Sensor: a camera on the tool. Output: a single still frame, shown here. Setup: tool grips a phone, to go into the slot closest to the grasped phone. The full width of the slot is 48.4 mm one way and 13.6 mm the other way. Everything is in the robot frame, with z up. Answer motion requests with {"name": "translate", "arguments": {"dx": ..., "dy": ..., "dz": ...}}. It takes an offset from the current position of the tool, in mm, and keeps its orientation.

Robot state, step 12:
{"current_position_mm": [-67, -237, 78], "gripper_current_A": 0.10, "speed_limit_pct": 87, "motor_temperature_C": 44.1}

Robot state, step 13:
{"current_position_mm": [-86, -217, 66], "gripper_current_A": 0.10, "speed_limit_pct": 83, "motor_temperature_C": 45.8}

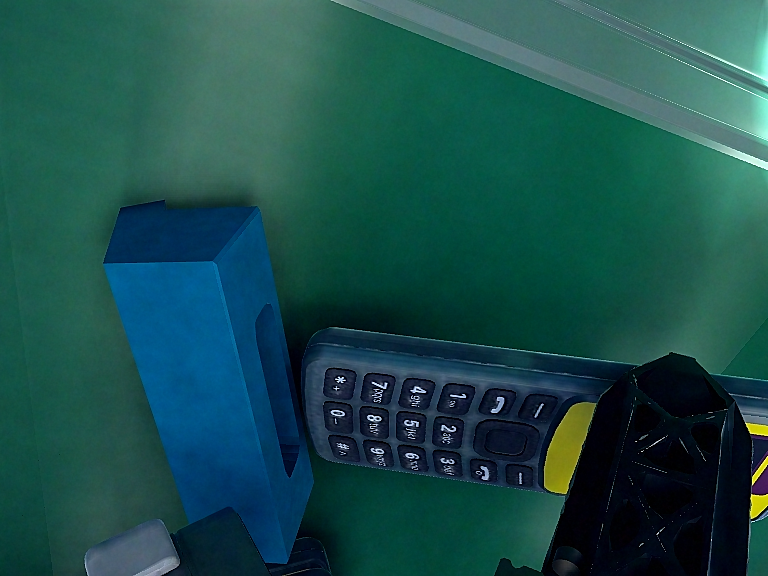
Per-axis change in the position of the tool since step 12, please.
[-19, 20, -12]
